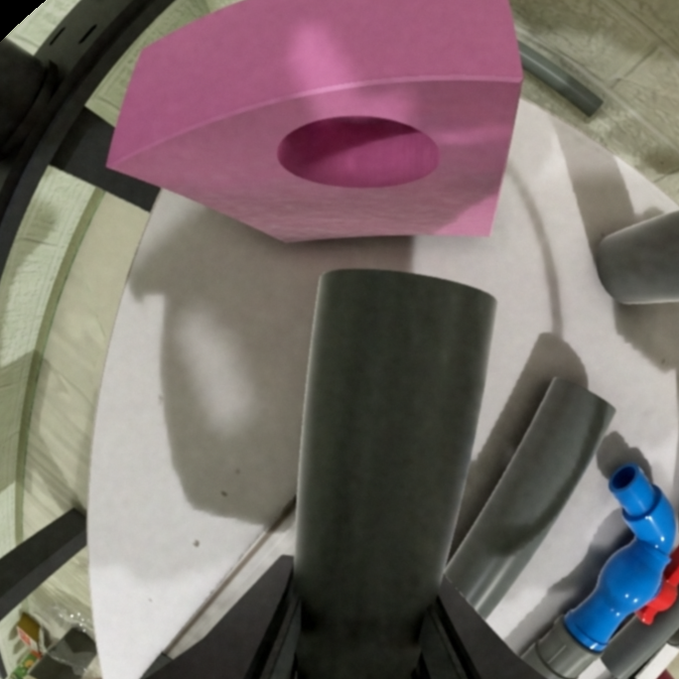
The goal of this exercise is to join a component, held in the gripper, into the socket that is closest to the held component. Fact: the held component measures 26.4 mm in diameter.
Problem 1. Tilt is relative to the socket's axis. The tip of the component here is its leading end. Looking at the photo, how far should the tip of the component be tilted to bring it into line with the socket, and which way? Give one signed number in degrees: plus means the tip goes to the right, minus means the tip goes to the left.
-6°

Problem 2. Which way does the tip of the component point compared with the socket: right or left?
Right

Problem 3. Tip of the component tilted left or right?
Right

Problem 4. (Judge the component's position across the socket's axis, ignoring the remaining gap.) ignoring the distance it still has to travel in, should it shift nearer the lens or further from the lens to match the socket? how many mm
further from the lens, 10 mm

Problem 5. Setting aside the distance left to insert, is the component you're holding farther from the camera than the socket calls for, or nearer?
Nearer

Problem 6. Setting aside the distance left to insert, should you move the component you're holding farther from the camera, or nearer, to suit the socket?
Farther

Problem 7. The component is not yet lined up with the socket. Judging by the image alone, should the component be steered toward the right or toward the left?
Toward the left

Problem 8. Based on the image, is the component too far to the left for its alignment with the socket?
No
